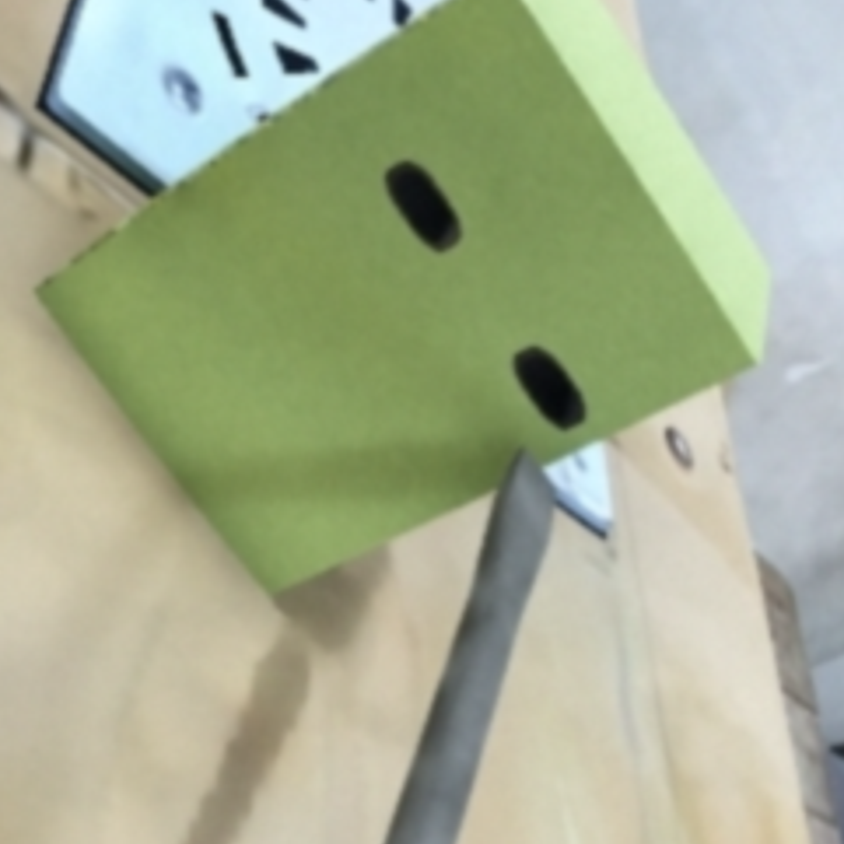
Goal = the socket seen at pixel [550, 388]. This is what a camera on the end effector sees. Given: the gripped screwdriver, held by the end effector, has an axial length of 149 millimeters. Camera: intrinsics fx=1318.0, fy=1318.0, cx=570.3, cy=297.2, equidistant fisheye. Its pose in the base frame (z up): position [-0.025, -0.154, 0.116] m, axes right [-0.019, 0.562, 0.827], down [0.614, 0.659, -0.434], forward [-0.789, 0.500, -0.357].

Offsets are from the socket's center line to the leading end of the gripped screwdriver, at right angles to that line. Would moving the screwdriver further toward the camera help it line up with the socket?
Yes

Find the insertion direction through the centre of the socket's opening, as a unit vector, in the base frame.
[-0.96, 0.28, 0.00]

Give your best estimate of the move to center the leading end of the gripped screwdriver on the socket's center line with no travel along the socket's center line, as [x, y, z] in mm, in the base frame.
[-2.1, -7.4, 6.3]

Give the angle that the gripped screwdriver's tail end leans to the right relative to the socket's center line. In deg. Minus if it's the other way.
2

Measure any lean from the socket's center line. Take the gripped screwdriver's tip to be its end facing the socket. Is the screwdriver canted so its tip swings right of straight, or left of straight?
Left

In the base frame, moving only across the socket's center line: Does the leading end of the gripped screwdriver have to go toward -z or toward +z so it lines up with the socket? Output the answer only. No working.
+z

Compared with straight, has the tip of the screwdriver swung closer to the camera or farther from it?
closer

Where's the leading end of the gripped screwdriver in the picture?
(538, 468)

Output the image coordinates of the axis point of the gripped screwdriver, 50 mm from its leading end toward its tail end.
(438, 783)

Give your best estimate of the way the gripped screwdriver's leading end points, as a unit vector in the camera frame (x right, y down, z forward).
[0.16, -0.47, 0.87]

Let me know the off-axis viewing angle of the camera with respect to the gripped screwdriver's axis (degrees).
37°

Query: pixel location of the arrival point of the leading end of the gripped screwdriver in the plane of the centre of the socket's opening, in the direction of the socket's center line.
(541, 458)
